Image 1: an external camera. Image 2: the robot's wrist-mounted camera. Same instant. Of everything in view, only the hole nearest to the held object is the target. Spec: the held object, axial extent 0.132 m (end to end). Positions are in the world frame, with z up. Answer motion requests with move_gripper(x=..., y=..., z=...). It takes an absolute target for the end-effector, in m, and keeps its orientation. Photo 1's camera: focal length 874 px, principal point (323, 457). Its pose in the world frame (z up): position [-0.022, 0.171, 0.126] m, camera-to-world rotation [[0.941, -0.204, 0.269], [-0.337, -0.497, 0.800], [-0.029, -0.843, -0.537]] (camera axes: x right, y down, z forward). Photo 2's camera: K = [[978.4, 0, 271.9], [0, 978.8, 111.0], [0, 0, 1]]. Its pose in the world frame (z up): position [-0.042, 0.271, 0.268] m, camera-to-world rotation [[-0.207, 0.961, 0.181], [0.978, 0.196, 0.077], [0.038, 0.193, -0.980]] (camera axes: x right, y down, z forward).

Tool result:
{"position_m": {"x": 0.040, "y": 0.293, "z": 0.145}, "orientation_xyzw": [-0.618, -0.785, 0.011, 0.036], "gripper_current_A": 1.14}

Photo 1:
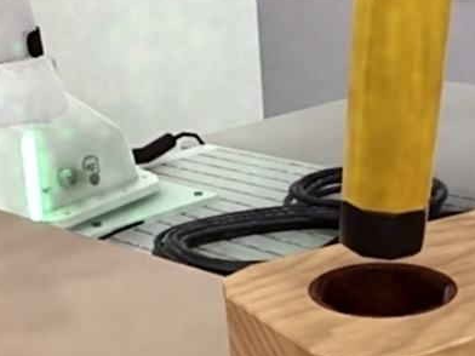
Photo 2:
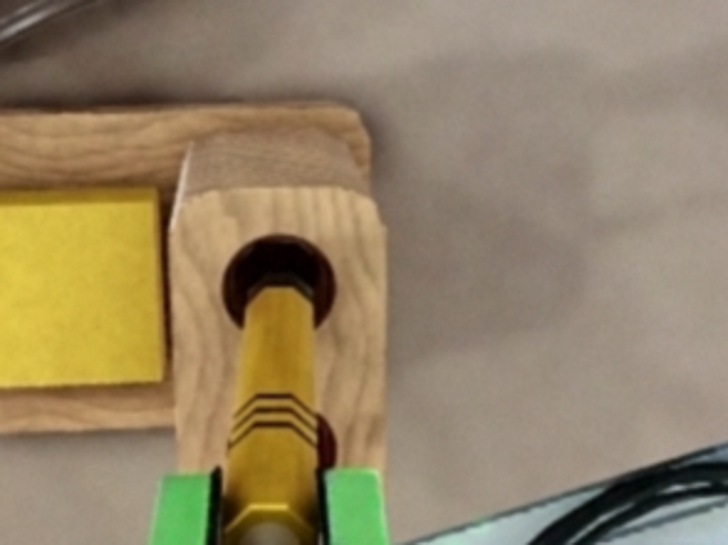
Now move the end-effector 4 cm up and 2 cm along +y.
move_gripper(x=0.040, y=0.313, z=0.185)

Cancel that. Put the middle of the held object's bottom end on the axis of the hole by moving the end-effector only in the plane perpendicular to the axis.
move_gripper(x=0.040, y=0.293, z=0.145)
